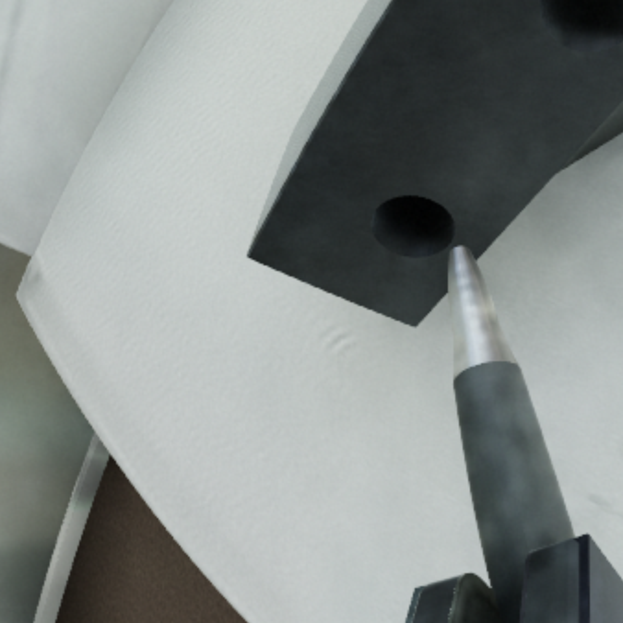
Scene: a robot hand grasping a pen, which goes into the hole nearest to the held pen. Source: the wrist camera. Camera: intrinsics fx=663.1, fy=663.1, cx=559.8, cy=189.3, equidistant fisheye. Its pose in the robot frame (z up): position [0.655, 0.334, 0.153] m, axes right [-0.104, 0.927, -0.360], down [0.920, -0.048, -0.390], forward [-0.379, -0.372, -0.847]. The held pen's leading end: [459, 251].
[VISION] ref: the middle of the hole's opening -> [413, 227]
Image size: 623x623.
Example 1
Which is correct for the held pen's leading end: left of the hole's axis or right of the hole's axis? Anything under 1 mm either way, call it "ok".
right
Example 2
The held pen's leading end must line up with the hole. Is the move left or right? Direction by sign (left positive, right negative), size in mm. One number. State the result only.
8
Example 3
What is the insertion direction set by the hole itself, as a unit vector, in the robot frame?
[-0.87, -0.33, -0.36]
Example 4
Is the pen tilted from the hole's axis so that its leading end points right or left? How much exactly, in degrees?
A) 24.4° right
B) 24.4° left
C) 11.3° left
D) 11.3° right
C
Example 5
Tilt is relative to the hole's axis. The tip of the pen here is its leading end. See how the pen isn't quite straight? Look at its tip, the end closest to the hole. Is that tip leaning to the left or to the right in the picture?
Left
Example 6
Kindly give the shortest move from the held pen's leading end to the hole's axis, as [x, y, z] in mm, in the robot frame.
[3.1, -9.1, 0.7]
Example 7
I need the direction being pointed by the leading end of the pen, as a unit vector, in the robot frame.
[-0.88, -0.45, -0.18]
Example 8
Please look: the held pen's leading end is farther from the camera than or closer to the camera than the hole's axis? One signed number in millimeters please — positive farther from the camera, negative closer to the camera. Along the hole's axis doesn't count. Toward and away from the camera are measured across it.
-5
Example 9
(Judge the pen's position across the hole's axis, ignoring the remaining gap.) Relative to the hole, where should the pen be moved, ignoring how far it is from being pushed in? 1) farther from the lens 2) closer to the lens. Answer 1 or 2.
1
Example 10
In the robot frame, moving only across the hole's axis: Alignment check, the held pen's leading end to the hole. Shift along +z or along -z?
+z
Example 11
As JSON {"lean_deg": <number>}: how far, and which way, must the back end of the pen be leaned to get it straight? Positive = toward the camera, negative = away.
{"lean_deg": 5.4}
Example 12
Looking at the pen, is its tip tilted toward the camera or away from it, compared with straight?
toward
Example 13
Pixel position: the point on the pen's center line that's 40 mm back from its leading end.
[513, 483]
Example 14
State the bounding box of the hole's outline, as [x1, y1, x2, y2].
[371, 195, 455, 257]
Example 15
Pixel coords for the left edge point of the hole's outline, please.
[371, 224]
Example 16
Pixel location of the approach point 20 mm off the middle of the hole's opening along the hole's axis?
[403, 314]
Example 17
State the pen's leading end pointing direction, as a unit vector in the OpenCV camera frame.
[-0.26, -0.72, 0.65]
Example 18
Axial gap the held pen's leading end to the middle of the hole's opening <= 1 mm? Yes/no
no
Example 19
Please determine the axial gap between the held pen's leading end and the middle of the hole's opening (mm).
10 mm
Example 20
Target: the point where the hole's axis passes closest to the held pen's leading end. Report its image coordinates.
[408, 267]
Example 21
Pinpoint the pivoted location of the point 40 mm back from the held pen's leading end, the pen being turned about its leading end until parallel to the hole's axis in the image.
[455, 476]
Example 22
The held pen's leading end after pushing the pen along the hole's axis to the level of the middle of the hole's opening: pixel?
[461, 211]
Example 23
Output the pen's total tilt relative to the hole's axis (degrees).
12.5°
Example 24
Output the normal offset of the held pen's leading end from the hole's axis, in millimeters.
10 mm
